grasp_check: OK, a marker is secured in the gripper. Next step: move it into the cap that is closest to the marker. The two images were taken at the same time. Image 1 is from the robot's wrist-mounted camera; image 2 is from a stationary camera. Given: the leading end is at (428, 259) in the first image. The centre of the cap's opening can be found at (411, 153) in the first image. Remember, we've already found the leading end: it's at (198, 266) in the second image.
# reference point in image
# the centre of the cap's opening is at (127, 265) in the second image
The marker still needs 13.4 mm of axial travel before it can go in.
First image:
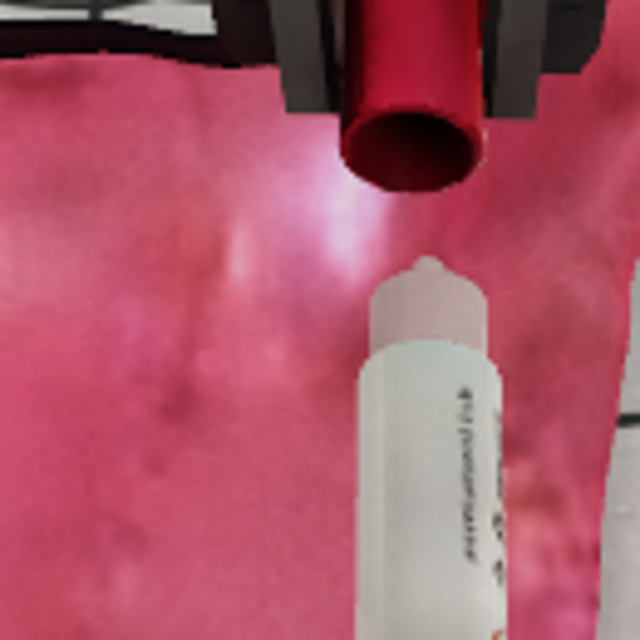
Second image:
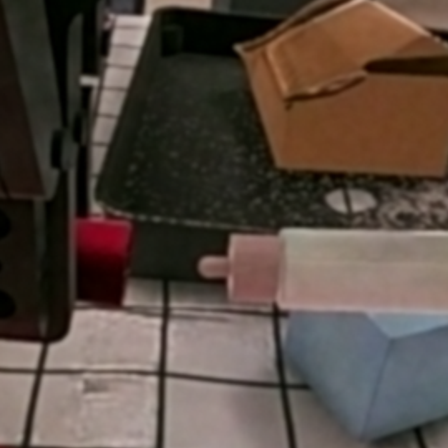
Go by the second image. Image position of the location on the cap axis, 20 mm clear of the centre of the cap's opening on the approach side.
(233, 275)
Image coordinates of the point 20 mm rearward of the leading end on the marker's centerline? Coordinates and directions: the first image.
(429, 417)
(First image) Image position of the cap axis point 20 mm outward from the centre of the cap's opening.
(411, 312)
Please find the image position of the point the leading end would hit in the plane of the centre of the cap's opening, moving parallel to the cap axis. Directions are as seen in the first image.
(427, 154)
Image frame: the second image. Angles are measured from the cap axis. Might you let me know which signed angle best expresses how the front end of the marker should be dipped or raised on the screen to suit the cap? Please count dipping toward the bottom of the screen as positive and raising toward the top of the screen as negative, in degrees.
-4°
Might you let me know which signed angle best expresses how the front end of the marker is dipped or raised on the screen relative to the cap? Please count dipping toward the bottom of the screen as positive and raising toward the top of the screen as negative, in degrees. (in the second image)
+4°
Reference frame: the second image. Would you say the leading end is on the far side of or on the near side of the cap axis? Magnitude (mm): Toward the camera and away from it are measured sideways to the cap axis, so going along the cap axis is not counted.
1.5 mm to the far side
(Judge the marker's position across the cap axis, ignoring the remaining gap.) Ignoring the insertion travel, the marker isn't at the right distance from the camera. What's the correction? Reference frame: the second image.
Bring it closer to the camera.
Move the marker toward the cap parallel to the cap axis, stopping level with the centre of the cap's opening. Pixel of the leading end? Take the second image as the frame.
(128, 260)
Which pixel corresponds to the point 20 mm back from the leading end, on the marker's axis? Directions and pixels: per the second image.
(304, 269)
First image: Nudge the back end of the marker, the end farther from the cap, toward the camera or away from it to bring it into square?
Away from it
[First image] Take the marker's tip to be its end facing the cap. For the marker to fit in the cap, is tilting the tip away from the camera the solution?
No
